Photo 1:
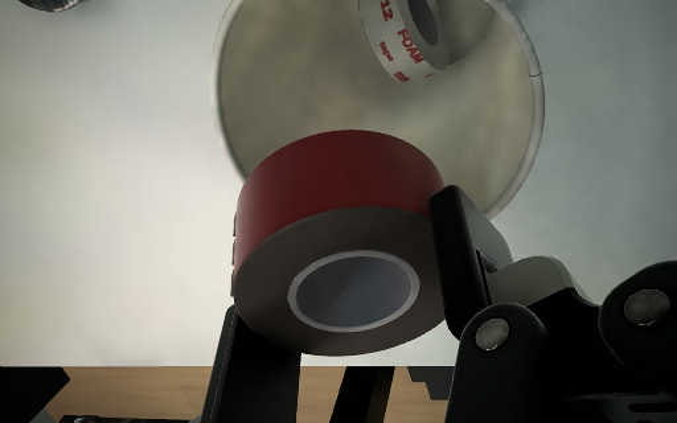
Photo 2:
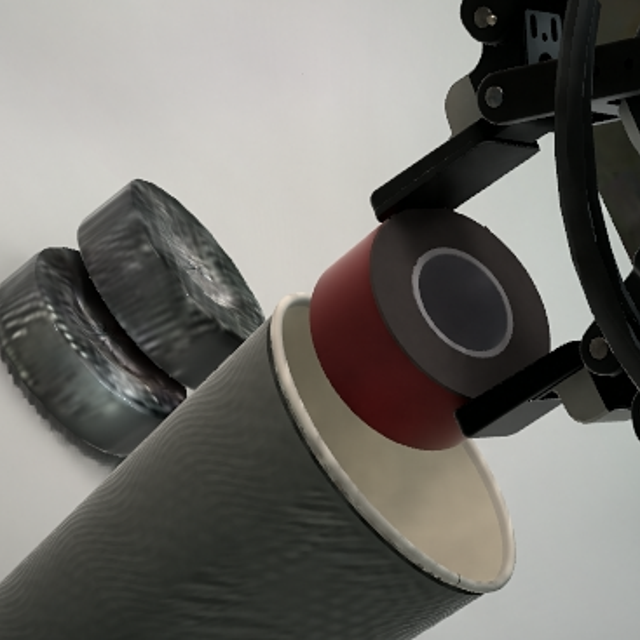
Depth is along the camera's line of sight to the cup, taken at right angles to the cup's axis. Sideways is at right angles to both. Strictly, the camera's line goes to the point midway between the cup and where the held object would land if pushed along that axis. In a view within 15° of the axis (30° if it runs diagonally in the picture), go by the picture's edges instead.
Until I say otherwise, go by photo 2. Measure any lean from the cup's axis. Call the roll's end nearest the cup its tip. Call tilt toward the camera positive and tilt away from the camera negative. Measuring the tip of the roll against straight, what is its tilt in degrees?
-23°
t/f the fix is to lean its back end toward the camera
false
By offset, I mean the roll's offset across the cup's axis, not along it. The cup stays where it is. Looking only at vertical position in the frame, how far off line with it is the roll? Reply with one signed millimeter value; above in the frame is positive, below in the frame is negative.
+16 mm
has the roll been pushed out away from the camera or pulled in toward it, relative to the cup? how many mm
pulled in toward the camera, 7 mm
